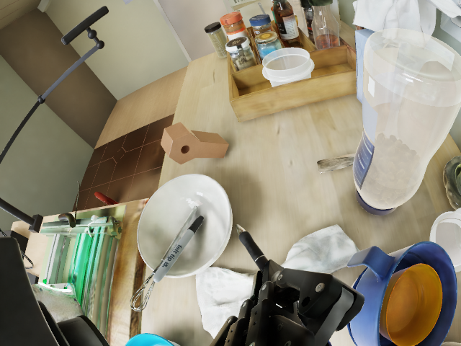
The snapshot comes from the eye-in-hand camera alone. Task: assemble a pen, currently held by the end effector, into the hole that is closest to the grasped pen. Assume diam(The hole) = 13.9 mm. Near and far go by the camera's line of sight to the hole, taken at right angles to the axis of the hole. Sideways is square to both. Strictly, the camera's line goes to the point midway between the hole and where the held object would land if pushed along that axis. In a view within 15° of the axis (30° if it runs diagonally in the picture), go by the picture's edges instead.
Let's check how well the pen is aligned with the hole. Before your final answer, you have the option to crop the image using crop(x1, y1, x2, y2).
crop(140, 110, 310, 280)
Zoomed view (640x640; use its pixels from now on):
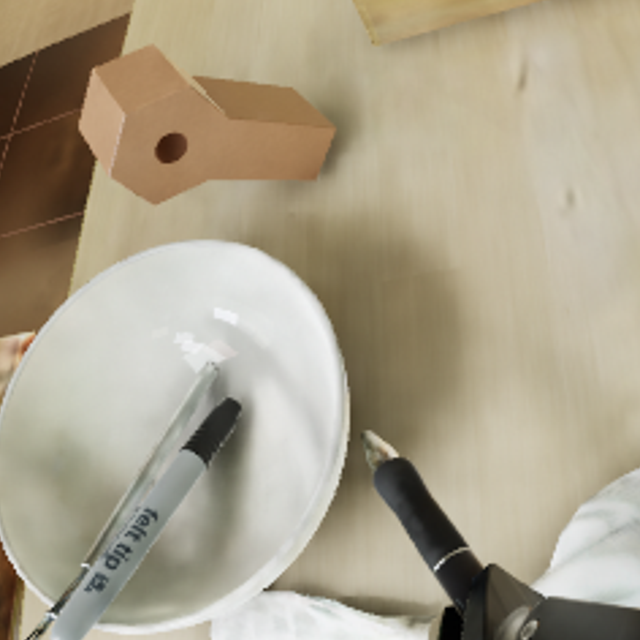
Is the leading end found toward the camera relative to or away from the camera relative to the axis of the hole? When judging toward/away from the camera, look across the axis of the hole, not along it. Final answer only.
Away
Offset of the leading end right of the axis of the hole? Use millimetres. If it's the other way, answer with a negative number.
-6.9
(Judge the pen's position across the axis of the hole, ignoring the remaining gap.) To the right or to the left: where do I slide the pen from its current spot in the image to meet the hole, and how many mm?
To the right, 6.9 mm
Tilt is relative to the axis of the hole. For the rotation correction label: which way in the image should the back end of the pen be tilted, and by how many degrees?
Right, 3.7°
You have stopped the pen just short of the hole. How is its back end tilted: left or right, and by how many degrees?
Left, 3.7°
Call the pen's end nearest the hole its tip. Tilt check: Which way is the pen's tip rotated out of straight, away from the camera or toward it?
The tip is rotated 4.7° away from the camera.
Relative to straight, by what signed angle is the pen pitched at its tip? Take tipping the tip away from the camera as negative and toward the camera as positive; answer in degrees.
-4.7°
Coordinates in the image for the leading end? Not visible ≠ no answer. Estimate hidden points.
(365, 433)
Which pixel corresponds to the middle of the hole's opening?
(171, 148)
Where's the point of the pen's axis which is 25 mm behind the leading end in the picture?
(410, 499)
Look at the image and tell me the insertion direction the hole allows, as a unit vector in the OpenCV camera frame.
[-0.53, -0.57, 0.63]
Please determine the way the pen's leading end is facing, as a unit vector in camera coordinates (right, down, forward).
[-0.45, -0.56, 0.70]
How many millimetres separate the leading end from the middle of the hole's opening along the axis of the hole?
146.7 mm
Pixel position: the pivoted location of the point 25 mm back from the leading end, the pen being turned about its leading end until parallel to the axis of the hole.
(417, 498)
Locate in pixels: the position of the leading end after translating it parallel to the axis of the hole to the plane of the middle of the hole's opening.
(160, 162)
